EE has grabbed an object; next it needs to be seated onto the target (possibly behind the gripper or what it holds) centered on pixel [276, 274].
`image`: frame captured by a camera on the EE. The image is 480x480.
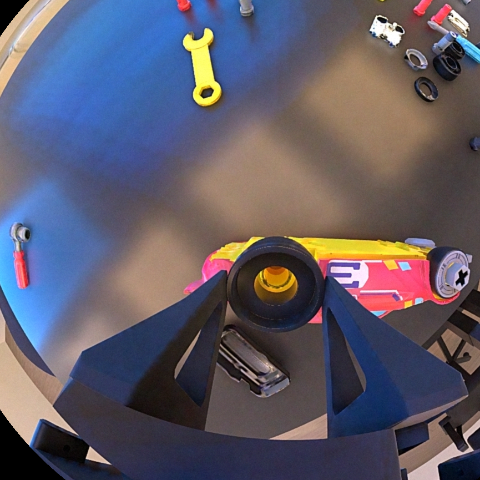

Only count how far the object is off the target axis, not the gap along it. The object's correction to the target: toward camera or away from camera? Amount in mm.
Away from camera, 4.7 mm.
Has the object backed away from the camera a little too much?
No
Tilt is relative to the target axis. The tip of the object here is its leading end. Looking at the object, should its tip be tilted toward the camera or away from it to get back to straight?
away
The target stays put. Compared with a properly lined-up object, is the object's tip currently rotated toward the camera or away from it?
The tip is rotated 6° toward the camera.
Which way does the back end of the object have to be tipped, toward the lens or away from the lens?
Toward the lens
